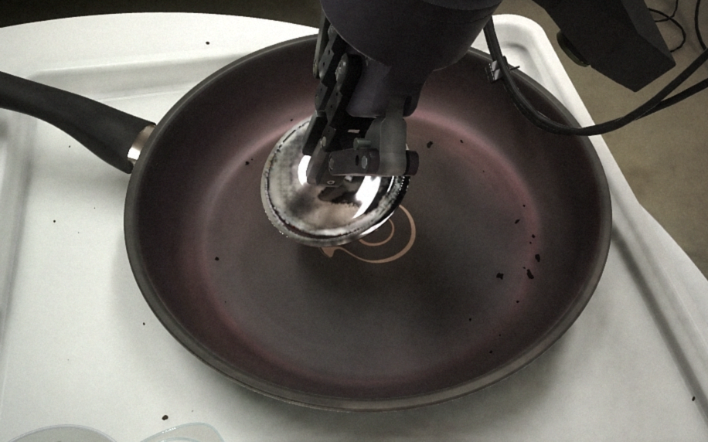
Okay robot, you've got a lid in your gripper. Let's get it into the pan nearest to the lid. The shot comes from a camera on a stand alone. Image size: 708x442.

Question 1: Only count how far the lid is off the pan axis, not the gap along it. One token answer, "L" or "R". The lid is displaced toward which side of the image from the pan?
L

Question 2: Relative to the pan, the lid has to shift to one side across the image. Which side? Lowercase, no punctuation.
right

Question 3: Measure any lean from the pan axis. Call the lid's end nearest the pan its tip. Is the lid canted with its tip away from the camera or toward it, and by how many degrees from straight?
Tip away from the camera, 12°

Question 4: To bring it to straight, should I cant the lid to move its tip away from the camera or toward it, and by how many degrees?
Tip toward the camera, 12°

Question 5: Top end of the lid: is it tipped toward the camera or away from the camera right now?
toward

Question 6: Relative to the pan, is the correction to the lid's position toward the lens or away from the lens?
Away from the lens

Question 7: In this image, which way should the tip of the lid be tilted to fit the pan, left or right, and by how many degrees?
Left, 15 degrees
